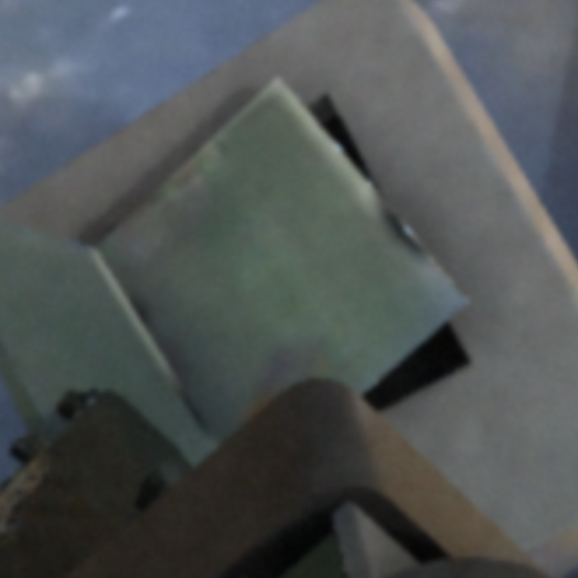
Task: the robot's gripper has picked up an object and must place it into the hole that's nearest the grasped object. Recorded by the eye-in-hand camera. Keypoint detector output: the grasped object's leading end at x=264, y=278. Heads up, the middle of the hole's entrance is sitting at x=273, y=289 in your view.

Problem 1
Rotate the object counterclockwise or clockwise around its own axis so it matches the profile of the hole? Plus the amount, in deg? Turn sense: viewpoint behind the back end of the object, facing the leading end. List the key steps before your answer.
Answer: Across its leading end, its midline runs from x=162, y=371 to x=369, y=183
Matched to the hole, that would run from x=149, y=345 to x=386, y=207
So it's rolled about 12° counterclockwise
Final answer: clockwise, 12 degrees
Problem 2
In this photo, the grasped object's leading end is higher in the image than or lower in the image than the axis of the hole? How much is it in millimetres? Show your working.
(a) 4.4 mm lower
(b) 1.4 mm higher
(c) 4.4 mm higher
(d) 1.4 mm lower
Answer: Leading end at x=264, y=278, hole at x=273, y=289
Gap along the axis ≈ 4.5 mm
Pushed straight in, it lands at x=275, y=280
Its miss has a component of 9.1 px up in the image
Scale that way ≈ 6.64 px/mm
Offset = 9.1 / 6.64 = 1.4 mm
Final answer: b
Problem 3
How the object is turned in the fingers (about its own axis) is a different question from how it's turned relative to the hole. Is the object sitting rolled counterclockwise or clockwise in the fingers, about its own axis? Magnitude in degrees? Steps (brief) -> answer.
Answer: Across its leading end, its midline runs from x=162, y=371 to x=369, y=183
Square in the fingers, that would run from x=160, y=368 to x=371, y=185
So it's rolled about 1° counterclockwise
Final answer: counterclockwise, 1 degree
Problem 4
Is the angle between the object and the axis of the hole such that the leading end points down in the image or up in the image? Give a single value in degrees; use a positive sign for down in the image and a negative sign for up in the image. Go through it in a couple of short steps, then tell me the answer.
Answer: Leading end at x=264, y=278
30 mm back along its center line: x=167, y=246
If it were straight, that would be at x=171, y=259
The difference has a component of 11.6 px up in the image
At about 8.05 px/mm, that's 11.6 / 8.05 = 1.4 mm
Its back end leans asin(1.4 / 30) = 3° that way, so its leading end points down in the image
Final answer: 3
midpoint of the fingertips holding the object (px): x=125, y=433
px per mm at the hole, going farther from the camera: 6.0
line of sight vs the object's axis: 25 degrees
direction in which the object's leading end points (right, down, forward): [0.43, 0.32, 0.84]
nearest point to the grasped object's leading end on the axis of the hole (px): x=261, y=287
